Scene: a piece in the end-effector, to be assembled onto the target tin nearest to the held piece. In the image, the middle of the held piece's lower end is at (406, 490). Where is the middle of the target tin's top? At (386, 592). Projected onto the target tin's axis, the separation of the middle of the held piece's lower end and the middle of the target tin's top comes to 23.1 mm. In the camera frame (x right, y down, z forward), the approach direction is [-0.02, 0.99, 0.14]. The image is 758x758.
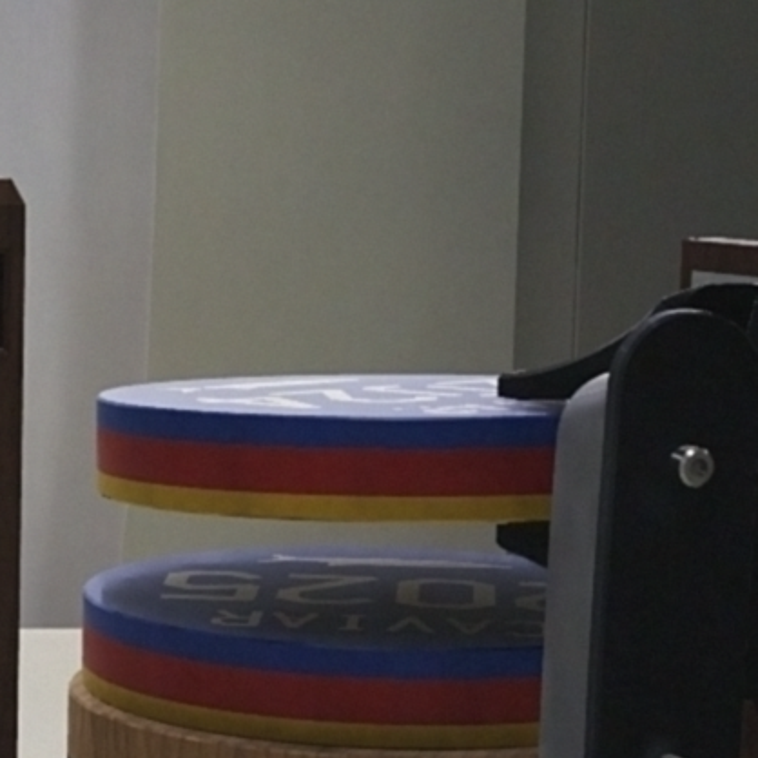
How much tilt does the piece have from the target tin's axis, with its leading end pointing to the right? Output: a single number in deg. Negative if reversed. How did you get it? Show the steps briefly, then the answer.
Leading end at (406, 490)
20 mm back along its center line: (406, 393)
If it were straight, that would be at (409, 394)
The difference has a component of 2.6 px to the left
At about 4.86 px/mm, that's 2.6 / 4.86 = 0.5 mm
Its top leans asin(0.5 / 20) = 1° that way, so its leading end points to the right
So: 1
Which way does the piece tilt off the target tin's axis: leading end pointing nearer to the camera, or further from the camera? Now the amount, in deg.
nearer, 2°
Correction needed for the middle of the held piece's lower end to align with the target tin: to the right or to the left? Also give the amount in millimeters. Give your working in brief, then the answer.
Leading end at (406, 490), target tin at (386, 592)
Gap along the axis ≈ 23.1 mm
Pushed straight on, it lands at (402, 600)
Its miss has a component of 16.1 px to the right
Scale that way ≈ 4.79 px/mm
Offset = 16.1 / 4.79 = 3.4 mm
So: left, 3.4 mm
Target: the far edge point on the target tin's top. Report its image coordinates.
(388, 546)
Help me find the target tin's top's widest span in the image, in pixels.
606 px
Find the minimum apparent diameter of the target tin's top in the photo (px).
101 px
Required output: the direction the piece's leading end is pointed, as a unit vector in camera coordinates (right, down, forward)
[0.00, 1.00, 0.10]
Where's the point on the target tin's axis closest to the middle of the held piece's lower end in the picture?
(390, 484)
